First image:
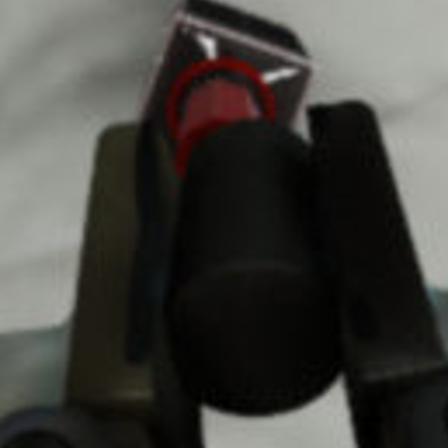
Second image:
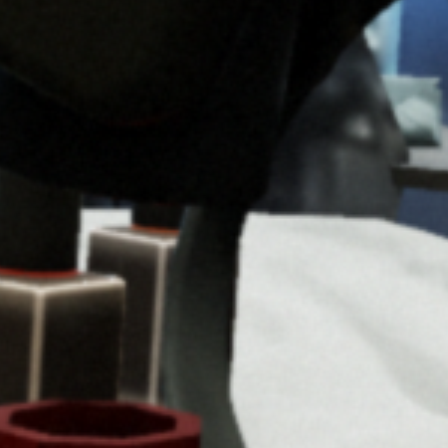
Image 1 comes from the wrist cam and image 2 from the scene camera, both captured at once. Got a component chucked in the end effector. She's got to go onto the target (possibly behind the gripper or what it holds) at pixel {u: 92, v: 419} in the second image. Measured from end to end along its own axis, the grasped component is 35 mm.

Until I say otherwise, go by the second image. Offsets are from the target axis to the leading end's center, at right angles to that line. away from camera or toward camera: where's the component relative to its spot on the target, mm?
away from camera, 3.9 mm
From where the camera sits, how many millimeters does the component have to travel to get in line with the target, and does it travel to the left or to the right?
0.6 mm, to the left
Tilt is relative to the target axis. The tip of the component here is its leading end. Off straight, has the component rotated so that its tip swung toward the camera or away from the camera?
Away from the camera
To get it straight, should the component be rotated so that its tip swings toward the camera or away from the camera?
Toward the camera
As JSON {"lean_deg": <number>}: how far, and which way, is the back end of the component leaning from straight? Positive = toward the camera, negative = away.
{"lean_deg": 6}
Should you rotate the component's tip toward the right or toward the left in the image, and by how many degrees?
Toward the right, 5°
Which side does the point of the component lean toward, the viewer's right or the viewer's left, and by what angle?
The viewer's left, 5°
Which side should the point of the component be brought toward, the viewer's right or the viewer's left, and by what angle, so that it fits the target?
The viewer's right, 5°
